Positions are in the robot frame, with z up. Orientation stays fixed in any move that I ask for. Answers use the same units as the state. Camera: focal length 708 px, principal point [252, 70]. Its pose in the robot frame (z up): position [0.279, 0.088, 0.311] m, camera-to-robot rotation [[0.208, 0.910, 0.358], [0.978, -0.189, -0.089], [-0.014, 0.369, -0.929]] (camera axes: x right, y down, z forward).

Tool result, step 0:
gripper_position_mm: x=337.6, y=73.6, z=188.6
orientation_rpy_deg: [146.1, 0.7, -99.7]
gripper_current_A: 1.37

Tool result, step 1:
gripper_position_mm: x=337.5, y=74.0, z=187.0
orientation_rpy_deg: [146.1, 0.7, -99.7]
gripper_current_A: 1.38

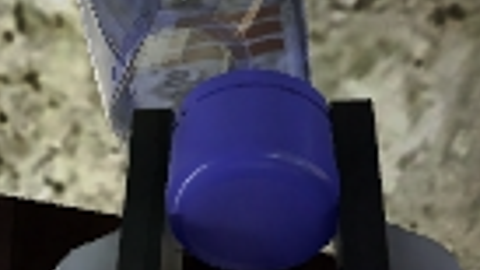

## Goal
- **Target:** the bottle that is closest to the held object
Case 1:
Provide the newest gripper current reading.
1.38 A
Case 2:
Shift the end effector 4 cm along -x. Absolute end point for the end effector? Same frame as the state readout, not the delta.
x=297.5, y=74.0, z=187.0
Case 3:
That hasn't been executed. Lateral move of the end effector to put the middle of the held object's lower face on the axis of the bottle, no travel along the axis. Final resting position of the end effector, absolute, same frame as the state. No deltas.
x=333.4, y=58.0, z=187.0
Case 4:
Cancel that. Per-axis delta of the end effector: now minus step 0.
x=-0.1, y=0.4, z=-1.6
